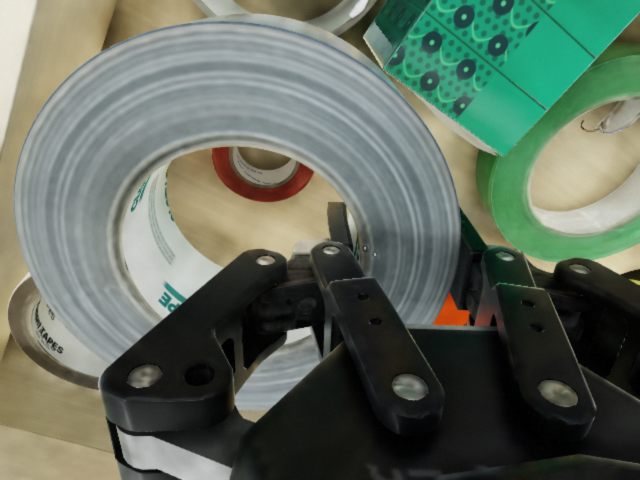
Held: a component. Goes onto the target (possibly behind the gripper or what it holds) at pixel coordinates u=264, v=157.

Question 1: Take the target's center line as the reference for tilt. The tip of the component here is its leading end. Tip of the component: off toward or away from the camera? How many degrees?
Away, 5°
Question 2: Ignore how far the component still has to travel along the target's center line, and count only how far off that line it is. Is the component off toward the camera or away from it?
toward
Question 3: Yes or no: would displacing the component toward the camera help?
No
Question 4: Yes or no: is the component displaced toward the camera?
Yes
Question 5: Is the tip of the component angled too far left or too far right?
Too far right
